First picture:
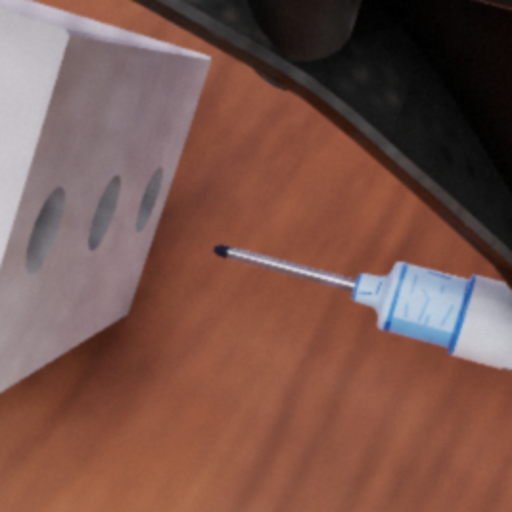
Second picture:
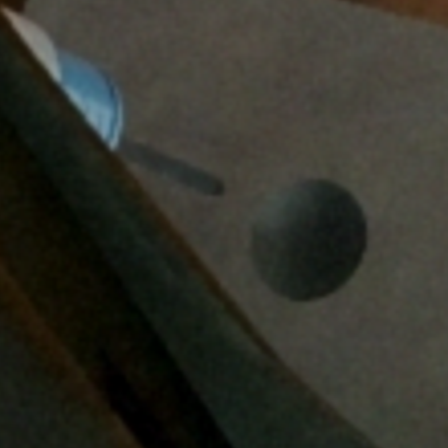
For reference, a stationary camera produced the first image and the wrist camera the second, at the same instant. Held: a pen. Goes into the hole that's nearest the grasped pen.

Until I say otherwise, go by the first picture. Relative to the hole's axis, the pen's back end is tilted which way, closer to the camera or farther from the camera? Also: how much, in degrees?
Closer, 1 deg
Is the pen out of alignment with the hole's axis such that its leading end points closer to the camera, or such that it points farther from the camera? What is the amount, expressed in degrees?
Farther, 1 deg
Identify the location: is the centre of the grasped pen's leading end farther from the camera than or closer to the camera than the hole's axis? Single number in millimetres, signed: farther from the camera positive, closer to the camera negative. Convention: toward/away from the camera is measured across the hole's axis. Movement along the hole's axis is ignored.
0.4
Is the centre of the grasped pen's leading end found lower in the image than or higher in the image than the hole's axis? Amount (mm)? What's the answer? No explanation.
Higher, 0.5 mm
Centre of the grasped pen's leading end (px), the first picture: (214, 248)
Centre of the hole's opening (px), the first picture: (104, 213)
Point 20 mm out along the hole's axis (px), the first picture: (240, 261)
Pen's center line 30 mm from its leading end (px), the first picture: (438, 308)
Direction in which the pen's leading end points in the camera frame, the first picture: [-0.91, -0.27, 0.30]
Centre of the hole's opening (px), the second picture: (307, 239)
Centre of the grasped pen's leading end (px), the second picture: (220, 190)
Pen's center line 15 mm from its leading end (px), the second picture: (127, 149)
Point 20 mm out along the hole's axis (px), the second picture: (205, 173)
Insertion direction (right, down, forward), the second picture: [0.55, 0.33, 0.77]
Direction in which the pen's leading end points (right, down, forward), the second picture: [0.57, 0.25, 0.78]
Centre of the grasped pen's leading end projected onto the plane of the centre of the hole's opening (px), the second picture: (301, 242)
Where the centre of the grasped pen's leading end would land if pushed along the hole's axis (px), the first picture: (106, 210)
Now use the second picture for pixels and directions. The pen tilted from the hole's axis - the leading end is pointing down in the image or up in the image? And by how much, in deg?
Up, 4 deg
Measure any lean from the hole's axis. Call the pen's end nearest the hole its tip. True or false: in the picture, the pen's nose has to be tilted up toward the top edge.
False
